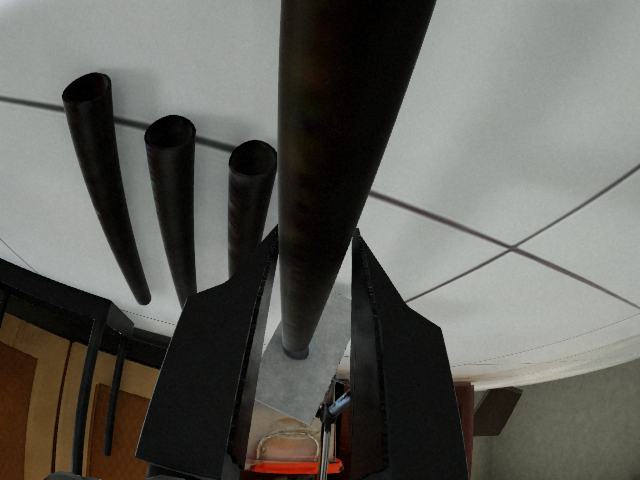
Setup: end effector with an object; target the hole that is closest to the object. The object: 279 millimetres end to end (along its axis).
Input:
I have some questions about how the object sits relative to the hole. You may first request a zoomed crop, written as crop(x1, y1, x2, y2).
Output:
crop(230, 290, 330, 390)
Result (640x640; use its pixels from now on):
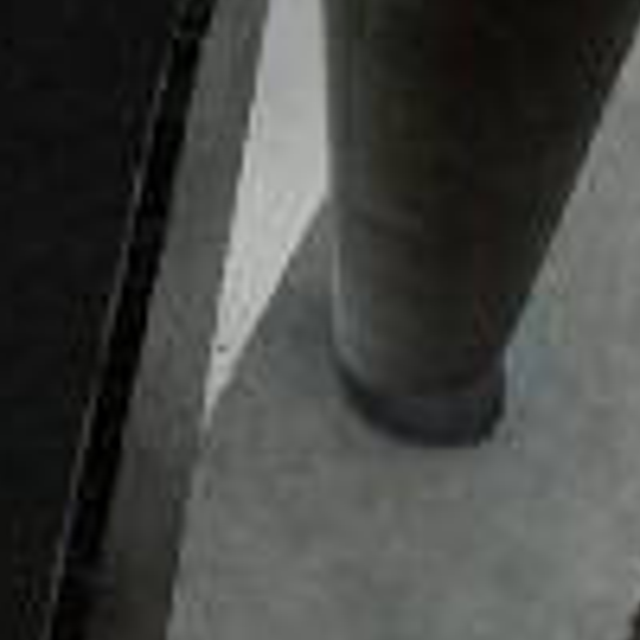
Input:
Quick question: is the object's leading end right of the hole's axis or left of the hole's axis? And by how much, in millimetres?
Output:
Left, 2.2 mm
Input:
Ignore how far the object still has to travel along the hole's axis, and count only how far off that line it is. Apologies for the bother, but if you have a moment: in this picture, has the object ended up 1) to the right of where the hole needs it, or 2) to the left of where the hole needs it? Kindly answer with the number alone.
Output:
2
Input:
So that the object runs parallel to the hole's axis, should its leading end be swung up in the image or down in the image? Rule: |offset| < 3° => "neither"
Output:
neither
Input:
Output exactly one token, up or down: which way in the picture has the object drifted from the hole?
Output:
up
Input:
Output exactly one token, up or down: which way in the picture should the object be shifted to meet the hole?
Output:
down
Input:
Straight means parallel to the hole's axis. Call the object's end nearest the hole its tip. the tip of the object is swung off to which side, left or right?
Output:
right
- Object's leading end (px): [423, 315]
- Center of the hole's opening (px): [441, 346]
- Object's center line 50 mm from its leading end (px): [443, 197]
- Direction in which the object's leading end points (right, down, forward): [-0.10, 0.49, 0.87]
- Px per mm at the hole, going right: 9.7
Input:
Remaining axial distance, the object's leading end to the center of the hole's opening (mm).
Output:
Hard to tell from nearly end-on: about 0 to 19 mm. A side view would settle it.
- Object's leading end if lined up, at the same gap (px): [444, 341]
